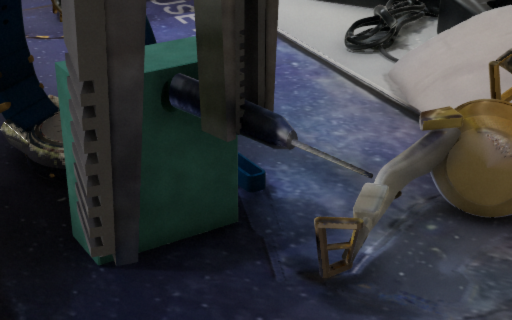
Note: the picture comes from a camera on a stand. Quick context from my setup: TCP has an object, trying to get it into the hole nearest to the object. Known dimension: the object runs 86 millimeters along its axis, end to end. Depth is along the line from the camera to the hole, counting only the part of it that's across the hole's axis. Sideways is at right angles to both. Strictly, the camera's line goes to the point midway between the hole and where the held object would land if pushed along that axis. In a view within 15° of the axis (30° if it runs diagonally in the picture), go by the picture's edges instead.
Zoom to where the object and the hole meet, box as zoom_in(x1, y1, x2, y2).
zoom_in(110, 30, 270, 190)
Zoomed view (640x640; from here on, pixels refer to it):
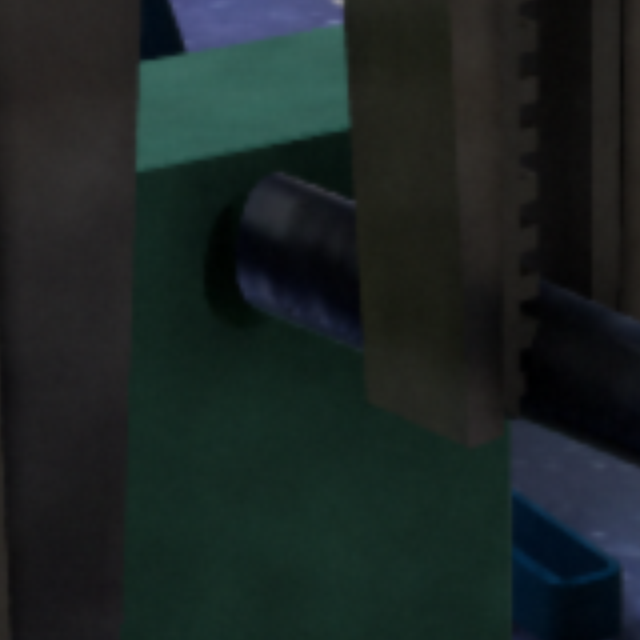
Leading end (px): (269, 239)
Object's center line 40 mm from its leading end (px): (594, 375)
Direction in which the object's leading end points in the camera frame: [-0.70, -0.32, 0.64]
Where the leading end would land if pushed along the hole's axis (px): (227, 211)

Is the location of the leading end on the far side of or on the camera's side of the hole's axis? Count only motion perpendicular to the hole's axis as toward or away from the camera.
Camera's side

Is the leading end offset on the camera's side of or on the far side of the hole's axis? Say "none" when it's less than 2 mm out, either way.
Camera's side

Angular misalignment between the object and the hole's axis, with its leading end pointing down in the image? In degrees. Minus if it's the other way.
8

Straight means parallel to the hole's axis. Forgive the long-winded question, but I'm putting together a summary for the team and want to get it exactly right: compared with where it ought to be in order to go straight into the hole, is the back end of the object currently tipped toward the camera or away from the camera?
Away

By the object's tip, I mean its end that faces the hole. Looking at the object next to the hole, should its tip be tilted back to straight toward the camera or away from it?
Its tip should be tilted back away from the camera.
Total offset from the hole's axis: 5.3 mm
